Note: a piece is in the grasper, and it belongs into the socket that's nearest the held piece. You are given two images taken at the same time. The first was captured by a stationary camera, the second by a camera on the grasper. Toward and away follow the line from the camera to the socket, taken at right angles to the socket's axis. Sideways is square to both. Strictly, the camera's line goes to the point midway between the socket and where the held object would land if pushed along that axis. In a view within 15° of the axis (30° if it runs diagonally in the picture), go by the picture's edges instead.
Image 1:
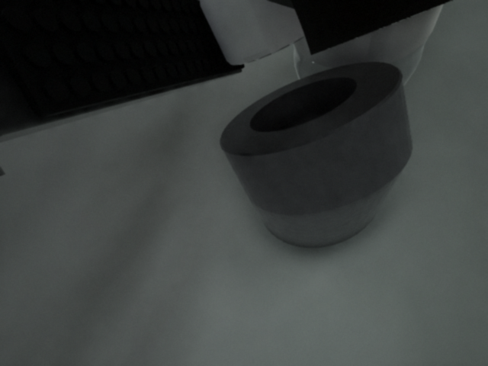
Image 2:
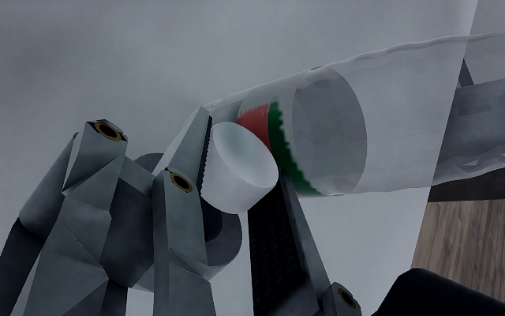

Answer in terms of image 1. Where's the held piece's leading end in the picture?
[279, 39]
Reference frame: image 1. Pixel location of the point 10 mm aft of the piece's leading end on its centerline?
[266, 2]
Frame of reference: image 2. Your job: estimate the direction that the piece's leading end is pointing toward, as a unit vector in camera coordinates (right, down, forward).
[-0.63, 0.60, 0.49]
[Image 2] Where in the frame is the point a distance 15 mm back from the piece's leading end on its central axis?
[241, 159]
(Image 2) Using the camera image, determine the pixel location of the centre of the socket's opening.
[188, 205]
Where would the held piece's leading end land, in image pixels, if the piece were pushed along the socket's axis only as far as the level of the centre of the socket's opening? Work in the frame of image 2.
[190, 210]
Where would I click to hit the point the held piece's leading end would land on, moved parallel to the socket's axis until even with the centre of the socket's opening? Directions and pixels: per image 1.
[302, 104]
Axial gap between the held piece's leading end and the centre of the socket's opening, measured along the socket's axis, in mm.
20.9 mm
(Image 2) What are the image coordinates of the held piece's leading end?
[218, 181]
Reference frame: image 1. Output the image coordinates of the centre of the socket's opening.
[299, 103]
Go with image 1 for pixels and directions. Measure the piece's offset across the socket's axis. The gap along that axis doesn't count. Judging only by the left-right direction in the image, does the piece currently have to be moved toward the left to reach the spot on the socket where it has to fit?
Yes
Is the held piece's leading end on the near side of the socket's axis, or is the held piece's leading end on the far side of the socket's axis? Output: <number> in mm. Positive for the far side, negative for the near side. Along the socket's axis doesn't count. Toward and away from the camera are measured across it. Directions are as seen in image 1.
-2.8
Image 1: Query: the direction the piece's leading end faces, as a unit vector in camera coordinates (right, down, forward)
[0.43, 0.75, 0.51]
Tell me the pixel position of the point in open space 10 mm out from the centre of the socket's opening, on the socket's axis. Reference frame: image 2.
[201, 191]
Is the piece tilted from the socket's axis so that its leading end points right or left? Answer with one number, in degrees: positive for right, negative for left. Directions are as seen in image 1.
1
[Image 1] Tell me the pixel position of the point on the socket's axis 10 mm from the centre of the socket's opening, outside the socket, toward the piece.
[289, 74]
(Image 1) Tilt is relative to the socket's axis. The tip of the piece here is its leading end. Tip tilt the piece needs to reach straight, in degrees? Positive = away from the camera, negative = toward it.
-3°
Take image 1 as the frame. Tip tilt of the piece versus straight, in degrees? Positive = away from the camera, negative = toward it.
+3°
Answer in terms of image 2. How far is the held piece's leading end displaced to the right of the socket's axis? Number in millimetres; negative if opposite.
2.1
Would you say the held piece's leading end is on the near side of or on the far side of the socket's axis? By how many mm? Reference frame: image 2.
near side, 2.0 mm
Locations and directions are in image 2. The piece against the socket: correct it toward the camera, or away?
away
